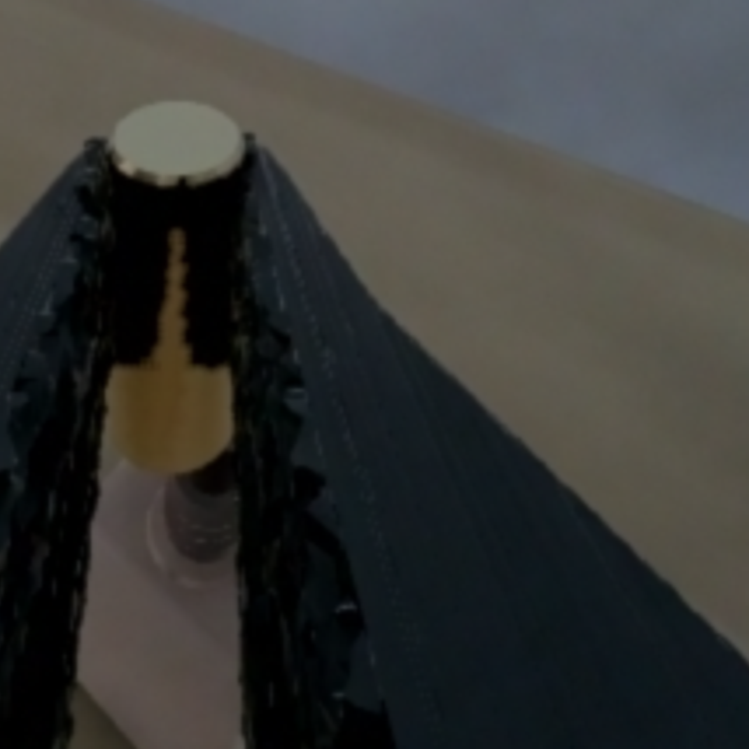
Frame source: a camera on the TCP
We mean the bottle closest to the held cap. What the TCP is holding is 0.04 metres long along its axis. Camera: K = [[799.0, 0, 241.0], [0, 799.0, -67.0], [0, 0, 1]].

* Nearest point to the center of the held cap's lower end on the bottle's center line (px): (223, 411)
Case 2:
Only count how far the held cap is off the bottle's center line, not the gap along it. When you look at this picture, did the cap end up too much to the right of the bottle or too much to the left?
left
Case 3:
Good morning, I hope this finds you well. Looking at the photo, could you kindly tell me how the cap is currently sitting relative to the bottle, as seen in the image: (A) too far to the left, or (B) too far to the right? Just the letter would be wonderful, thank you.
A
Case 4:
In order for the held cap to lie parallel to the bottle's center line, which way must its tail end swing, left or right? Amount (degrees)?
5.2 deg right
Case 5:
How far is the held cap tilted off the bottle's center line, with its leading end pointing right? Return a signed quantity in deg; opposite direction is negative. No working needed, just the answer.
+5.2
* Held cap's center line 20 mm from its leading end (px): (173, 281)
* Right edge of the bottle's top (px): (252, 476)
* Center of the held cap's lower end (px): (171, 409)
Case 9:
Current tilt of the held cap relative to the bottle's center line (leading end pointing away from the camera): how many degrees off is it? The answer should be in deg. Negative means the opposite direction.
+0.6
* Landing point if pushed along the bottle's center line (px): (163, 467)
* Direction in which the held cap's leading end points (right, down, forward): [-0.04, 0.93, 0.35]
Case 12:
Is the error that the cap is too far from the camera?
No
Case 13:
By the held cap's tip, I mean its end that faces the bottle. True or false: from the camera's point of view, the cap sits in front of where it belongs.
True
